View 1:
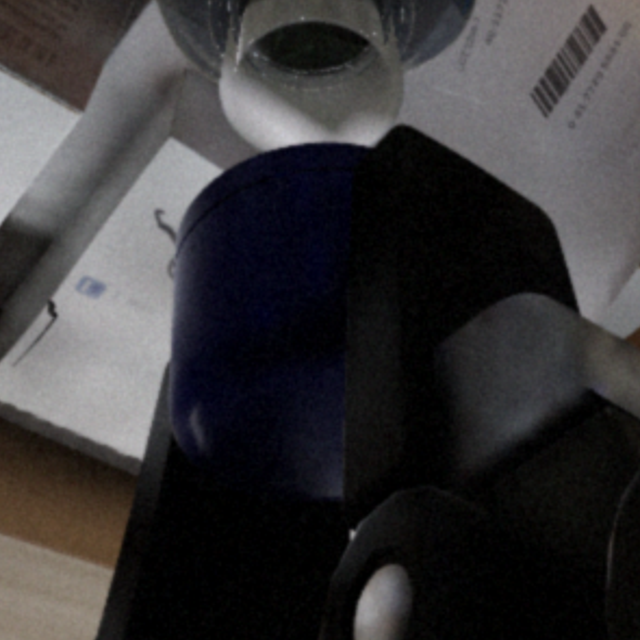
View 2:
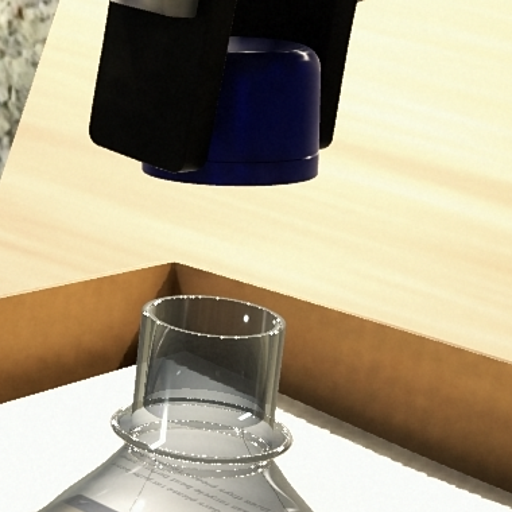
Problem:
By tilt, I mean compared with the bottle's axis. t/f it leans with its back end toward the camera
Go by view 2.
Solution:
false
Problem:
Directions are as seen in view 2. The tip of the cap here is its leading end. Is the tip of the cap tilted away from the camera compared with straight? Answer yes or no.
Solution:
no
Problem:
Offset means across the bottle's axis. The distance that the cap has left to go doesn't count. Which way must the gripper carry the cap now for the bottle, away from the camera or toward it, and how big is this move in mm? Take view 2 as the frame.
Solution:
Toward the camera, 4.0 mm.
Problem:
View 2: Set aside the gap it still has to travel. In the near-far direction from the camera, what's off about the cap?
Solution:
It's too far from the camera.
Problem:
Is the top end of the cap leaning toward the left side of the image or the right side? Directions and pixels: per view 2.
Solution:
Left side
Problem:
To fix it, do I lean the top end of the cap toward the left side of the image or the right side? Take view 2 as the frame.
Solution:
Right side
